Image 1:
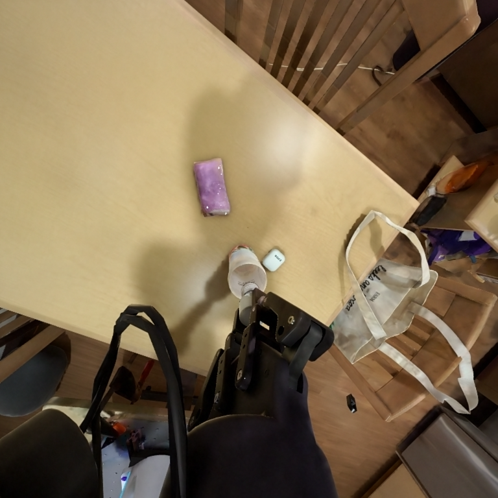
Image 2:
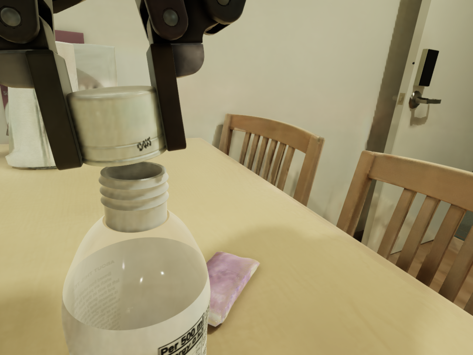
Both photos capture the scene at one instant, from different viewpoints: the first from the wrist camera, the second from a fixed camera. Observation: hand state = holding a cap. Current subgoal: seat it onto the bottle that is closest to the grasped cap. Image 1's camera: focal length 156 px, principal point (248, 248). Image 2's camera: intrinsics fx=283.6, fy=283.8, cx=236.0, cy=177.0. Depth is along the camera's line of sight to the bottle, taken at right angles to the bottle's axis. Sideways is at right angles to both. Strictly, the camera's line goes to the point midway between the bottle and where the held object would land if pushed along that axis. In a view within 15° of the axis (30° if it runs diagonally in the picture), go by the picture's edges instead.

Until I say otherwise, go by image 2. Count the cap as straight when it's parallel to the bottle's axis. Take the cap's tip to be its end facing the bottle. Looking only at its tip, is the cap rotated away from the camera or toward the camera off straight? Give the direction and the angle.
Away from the camera, 2°
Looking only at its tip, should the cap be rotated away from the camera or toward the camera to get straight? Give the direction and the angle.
Toward the camera, 2°
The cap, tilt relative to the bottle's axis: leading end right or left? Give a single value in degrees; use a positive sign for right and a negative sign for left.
7
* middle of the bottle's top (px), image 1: (252, 298)
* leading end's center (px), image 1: (251, 303)
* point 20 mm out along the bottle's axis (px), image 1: (254, 307)
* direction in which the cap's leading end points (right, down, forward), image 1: [-0.06, -0.34, 0.94]
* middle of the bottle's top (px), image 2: (134, 170)
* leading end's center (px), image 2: (126, 151)
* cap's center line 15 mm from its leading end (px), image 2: (118, 113)
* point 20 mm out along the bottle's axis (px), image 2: (131, 120)
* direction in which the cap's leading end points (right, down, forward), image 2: [0.04, 0.91, 0.40]
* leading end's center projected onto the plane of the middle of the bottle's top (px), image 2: (127, 170)
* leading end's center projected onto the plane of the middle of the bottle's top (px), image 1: (250, 300)
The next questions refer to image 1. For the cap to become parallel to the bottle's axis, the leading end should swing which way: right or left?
left
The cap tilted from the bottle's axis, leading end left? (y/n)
no
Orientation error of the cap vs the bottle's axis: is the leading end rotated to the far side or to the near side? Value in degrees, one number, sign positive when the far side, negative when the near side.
-6
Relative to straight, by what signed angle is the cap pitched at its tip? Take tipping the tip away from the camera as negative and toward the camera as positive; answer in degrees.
+6°
